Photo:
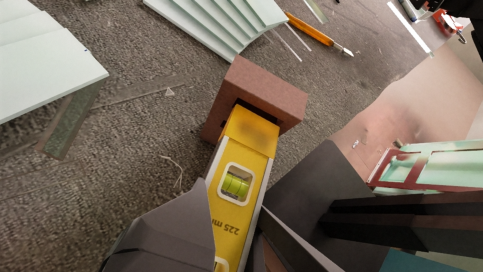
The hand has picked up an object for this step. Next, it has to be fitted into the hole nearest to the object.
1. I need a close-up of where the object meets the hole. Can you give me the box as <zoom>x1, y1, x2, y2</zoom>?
<zoom>130, 70, 330, 270</zoom>
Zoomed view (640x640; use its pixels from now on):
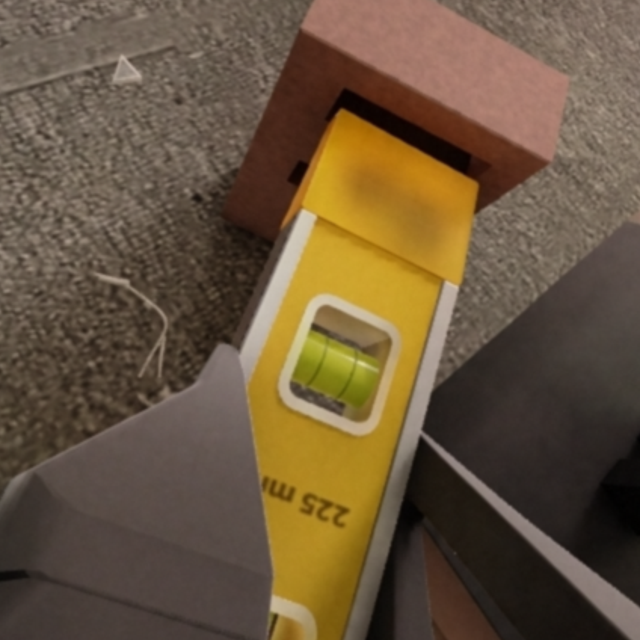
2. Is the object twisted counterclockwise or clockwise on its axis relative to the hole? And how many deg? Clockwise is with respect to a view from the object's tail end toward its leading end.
2° clockwise
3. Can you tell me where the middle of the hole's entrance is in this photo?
[406, 142]
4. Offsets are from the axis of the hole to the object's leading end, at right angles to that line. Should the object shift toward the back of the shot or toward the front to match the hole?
Toward the back
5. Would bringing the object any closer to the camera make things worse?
Yes
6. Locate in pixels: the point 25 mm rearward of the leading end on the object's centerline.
[374, 239]
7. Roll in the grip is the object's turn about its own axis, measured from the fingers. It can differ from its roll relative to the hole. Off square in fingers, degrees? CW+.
-2°
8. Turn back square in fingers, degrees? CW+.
+2°
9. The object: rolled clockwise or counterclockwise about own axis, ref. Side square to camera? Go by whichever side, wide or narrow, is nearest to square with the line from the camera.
clockwise
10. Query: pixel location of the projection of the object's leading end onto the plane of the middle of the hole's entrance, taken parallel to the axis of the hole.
[410, 136]
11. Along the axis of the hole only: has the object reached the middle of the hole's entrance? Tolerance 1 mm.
no
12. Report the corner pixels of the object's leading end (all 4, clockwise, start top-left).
[341, 106], [479, 182], [462, 194], [329, 122]
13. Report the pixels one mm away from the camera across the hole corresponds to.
2.3
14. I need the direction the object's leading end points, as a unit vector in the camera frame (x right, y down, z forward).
[0.31, -0.83, 0.46]
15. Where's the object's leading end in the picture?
[404, 152]
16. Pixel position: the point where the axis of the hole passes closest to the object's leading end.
[401, 157]
